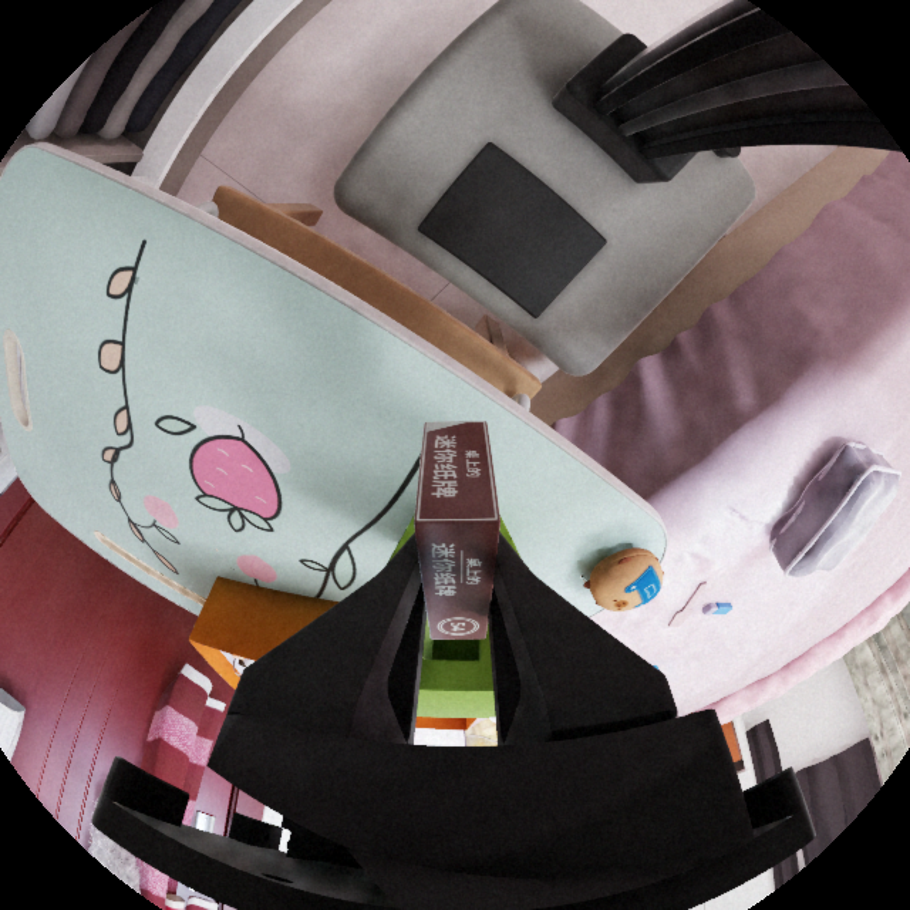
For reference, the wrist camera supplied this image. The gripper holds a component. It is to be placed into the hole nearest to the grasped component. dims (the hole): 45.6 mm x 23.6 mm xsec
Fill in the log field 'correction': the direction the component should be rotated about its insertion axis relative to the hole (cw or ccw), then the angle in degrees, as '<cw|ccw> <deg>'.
cw 2
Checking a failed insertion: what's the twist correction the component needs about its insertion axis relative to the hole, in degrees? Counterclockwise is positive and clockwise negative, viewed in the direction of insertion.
-2°
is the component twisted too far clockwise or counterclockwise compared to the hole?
counterclockwise
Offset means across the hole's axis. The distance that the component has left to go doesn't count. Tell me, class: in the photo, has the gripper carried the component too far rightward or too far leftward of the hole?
It has carried it too far rightward.
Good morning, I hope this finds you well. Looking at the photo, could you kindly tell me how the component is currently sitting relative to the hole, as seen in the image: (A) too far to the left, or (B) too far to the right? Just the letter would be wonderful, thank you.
B
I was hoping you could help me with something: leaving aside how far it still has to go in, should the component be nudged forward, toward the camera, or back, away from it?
back
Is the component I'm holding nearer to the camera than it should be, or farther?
It's nearer than it should be.
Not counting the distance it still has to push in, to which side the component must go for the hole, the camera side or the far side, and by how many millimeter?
To the far side, 5 mm.
